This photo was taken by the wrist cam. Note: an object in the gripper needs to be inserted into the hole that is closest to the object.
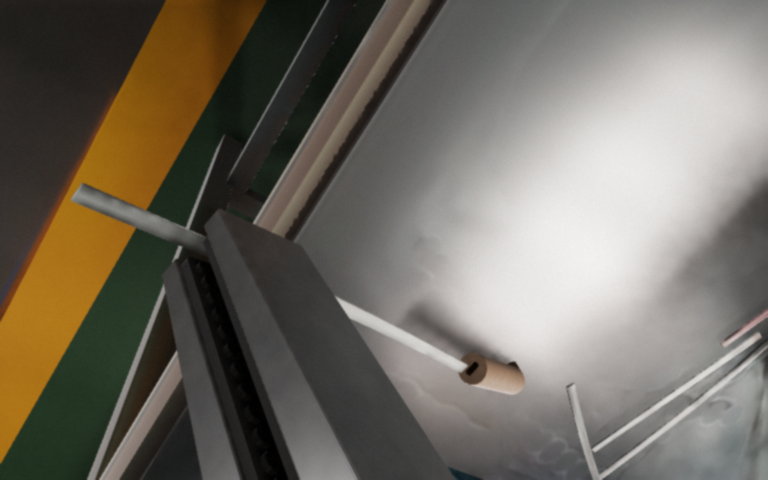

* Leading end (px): (463, 368)
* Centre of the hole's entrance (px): (472, 368)
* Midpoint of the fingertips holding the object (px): (240, 270)
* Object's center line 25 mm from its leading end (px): (420, 348)
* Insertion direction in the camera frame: [0.55, 0.32, 0.77]
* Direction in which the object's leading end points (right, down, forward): [0.61, 0.40, 0.69]
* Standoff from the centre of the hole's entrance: 3 mm
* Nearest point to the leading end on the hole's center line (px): (468, 367)
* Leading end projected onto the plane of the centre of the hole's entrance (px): (467, 369)

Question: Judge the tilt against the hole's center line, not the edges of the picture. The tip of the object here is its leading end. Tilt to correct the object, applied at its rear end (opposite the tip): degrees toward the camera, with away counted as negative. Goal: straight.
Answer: 6°

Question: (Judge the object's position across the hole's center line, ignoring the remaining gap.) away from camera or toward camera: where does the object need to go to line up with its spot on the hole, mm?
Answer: toward camera, 2 mm

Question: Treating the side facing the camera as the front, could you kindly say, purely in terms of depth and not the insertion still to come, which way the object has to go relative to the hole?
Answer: Toward the front

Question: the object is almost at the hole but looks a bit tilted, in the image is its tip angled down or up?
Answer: its tip is angled down.

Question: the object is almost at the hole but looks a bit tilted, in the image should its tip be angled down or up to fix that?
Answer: its tip should be angled up.

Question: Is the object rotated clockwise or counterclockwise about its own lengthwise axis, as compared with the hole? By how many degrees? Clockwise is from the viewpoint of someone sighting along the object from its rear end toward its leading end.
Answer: 1° clockwise
